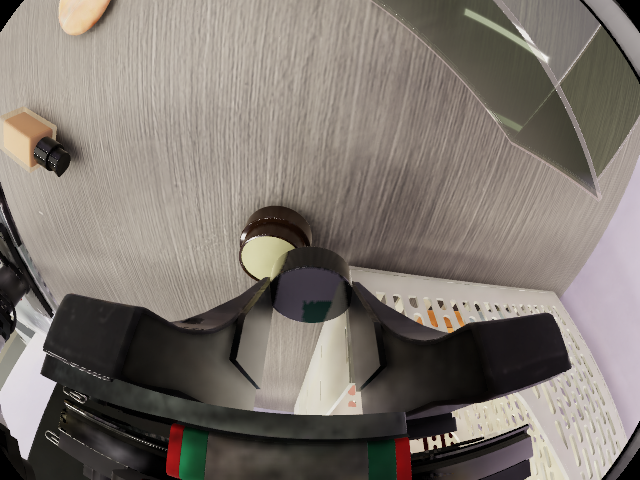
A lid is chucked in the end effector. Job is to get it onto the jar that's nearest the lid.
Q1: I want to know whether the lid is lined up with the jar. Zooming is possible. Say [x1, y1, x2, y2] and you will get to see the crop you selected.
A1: [160, 110, 410, 360]
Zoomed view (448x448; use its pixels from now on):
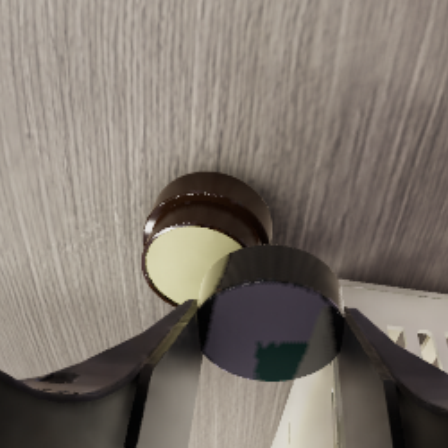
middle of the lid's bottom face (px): [270, 300]
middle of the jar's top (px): [198, 273]
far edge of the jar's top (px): [195, 314]
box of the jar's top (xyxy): [140, 223, 259, 315]
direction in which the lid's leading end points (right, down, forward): [0.00, -0.59, 0.81]
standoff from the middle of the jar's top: 0.86 cm
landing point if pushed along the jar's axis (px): [272, 282]
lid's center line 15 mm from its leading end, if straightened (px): [268, 335]
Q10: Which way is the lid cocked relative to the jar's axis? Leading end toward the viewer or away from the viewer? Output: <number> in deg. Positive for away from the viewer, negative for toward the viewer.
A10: -0.6
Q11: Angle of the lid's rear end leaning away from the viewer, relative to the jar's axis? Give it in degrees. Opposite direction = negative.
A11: 0.6
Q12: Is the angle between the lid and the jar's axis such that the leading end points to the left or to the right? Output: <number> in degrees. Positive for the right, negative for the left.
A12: -1.1
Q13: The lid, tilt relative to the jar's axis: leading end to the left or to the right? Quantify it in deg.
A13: left, 1.1°
